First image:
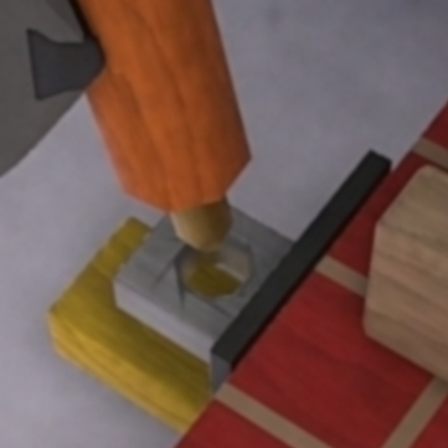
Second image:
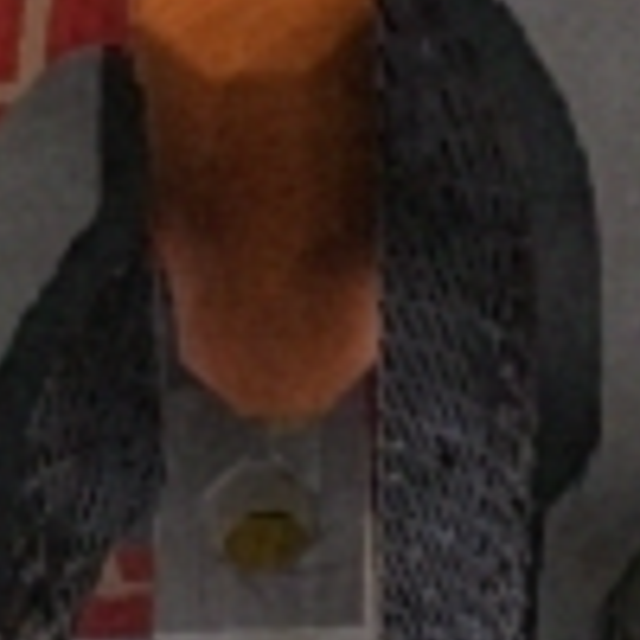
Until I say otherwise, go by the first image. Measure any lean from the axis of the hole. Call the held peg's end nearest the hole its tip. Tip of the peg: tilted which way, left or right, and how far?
8.5° to the right
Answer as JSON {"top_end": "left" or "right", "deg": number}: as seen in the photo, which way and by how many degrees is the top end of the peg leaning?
{"top_end": "left", "deg": 8.5}
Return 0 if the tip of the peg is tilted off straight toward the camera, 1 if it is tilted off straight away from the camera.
0
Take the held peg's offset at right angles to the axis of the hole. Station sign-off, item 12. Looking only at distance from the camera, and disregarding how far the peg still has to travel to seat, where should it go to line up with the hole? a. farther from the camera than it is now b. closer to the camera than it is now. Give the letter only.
a
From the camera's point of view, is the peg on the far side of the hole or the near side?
The near side
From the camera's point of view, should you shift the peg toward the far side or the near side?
The far side
